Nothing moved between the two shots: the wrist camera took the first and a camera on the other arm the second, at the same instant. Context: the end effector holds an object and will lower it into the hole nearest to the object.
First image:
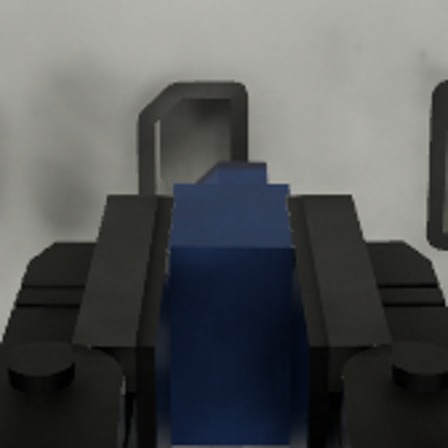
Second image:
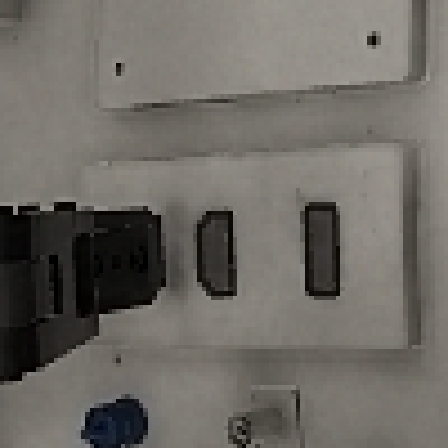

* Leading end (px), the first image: [230, 235]
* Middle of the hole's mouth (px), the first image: [193, 166]
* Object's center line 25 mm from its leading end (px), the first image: [230, 340]
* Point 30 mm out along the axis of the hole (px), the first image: [185, 255]
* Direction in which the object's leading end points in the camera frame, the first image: [-0.02, -0.32, 0.95]
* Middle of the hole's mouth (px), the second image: [215, 253]
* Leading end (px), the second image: [152, 250]
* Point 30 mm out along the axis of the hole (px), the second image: [142, 263]
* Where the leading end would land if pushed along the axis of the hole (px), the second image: [228, 242]
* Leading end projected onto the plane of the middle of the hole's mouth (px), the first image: [231, 145]

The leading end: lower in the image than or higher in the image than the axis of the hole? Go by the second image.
Higher

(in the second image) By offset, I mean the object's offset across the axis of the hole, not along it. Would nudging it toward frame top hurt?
Yes

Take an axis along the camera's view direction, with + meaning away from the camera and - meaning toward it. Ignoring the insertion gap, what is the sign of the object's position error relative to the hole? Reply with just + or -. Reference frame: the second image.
-
